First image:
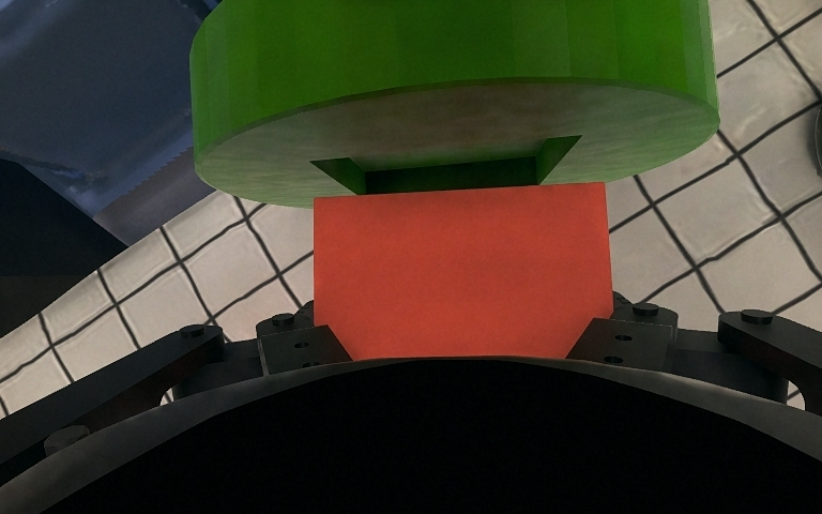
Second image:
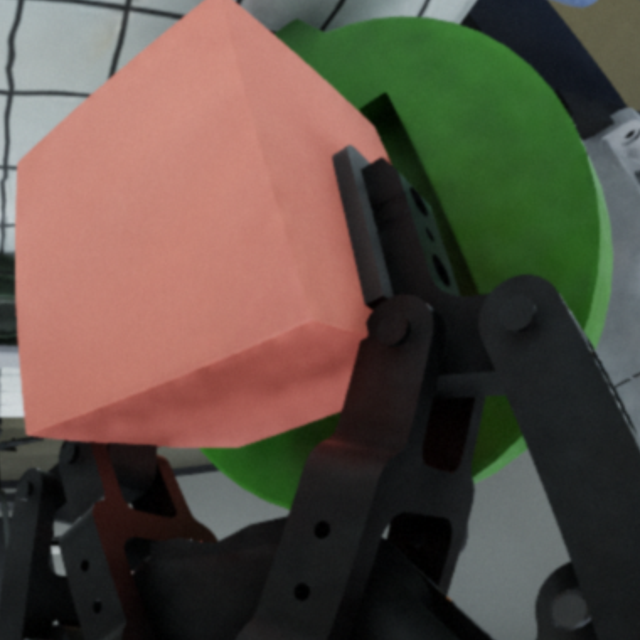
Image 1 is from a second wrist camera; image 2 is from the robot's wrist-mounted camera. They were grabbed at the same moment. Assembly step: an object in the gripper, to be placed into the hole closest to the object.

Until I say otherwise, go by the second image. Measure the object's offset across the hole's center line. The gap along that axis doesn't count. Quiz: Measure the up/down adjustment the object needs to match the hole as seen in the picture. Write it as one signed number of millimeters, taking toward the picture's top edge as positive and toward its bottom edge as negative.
+13 mm
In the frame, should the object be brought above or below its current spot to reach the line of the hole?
Above
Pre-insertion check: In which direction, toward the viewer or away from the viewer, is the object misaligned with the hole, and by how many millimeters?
Toward the viewer, 9 mm
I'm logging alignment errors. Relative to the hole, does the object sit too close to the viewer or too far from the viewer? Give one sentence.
It sits too close to the viewer.
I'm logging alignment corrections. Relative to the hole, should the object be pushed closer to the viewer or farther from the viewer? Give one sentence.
It should be pushed farther from the viewer.
